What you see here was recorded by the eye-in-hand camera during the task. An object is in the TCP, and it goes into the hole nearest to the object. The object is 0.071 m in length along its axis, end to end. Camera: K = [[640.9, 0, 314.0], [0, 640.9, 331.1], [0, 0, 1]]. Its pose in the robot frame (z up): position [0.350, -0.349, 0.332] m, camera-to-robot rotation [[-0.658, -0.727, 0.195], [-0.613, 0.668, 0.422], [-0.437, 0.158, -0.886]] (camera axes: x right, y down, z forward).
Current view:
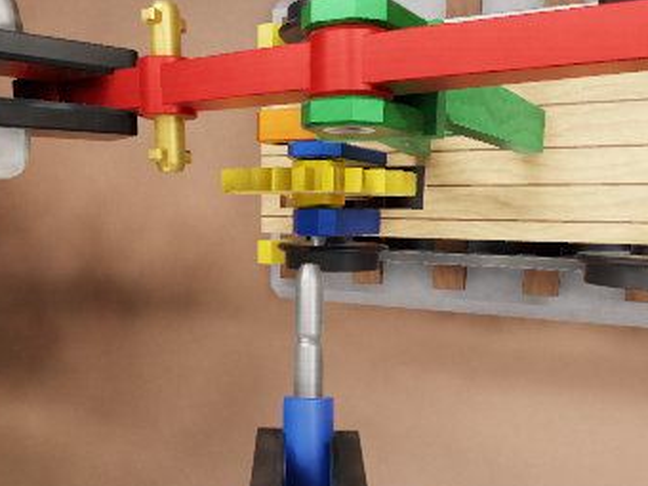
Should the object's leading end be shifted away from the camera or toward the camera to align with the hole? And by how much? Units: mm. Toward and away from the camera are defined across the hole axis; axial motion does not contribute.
Can't tell exactly from this view: somewhere between 2 mm toward and 13 mm away. A closer look or another angle would help.
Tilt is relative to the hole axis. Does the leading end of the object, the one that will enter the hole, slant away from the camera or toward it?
away
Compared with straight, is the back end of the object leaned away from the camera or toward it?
Toward the camera
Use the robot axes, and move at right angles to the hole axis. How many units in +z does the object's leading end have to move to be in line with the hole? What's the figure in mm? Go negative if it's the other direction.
-4
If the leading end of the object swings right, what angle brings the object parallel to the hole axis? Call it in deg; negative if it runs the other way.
0
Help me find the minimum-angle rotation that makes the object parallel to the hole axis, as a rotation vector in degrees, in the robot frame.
[-8, -7, -5]
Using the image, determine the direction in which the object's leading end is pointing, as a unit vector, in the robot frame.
[0.72, -0.67, -0.18]
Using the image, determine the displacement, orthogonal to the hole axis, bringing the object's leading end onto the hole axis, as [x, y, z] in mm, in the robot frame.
[-5.8, -5.3, -3.9]
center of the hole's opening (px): (348, 129)
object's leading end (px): (309, 265)
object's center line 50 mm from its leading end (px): (307, 475)
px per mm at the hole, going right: 4.4
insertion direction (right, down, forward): [0.01, -0.98, -0.19]
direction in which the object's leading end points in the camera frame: [0.01, -1.00, 0.02]
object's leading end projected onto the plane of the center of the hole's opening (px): (310, 129)
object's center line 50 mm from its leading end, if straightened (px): (308, 463)
